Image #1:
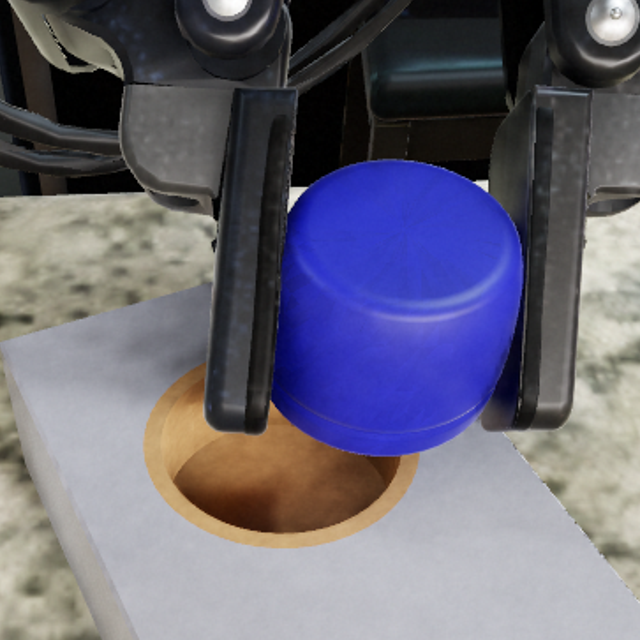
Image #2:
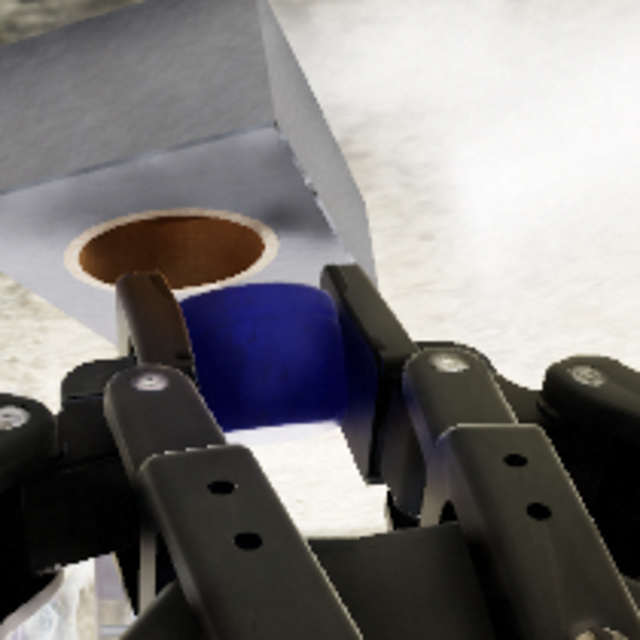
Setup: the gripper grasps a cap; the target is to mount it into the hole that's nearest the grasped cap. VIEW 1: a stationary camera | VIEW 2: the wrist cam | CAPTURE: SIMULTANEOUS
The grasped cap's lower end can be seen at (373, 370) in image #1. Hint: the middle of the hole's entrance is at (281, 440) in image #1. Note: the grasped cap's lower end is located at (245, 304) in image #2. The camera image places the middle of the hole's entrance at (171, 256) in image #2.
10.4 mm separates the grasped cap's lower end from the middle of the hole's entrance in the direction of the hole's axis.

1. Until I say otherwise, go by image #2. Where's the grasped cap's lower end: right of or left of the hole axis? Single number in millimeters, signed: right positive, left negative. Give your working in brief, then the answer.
Leading end at (245, 304), hole at (171, 256)
Gap along the axis ≈ 10.4 mm
Pushed straight in, it lands at (239, 247)
Its miss has a component of 68.7 px right
Scale that way ≈ 5.73 px/mm
Offset = 68.7 / 5.73 = 12.0 mm
So: 12.0

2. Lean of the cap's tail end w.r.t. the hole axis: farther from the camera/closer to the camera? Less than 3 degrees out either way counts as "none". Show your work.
If it were straight, the cap would be seen about 70° from end-on
It's seen about 76° from end-on
Its tail end leans 76 - 70 = 6° farther from the camera, so its leading end points closer to the camera
So: farther

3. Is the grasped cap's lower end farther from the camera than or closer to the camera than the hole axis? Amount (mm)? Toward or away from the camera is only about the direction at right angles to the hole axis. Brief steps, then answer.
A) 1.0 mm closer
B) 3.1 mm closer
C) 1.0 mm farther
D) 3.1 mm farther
Image #2: leading end at (245, 304), hole at (171, 256)
Image #1: leading end at (373, 370), hole at (281, 440)
Let g be the gap along the axis, d the offset away from image #2's camera, and s the offset to the right in image #2
s ≈ 12.0 mm
In image #2 it looks 9.0 mm out along the axis: 0.92 g + 0.39 d - 0.02 s = 9.0
In image #1 it looks 9.4 mm out along the axis: 0.69 g - 0.71 d + 0.12 s = 9.4
Solving: g = 10.5 mm, d = -1.0 mm
So: A
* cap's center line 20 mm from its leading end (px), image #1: (396, 254)
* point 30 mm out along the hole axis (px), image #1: (289, 259)
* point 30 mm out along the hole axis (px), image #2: (182, 423)
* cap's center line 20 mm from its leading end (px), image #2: (257, 421)
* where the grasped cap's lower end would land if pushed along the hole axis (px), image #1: (366, 427)

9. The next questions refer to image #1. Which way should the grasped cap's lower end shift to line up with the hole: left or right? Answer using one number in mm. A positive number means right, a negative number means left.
-11.5

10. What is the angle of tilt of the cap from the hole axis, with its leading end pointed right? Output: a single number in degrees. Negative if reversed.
-2

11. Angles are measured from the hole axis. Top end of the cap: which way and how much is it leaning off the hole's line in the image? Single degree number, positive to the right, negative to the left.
2°
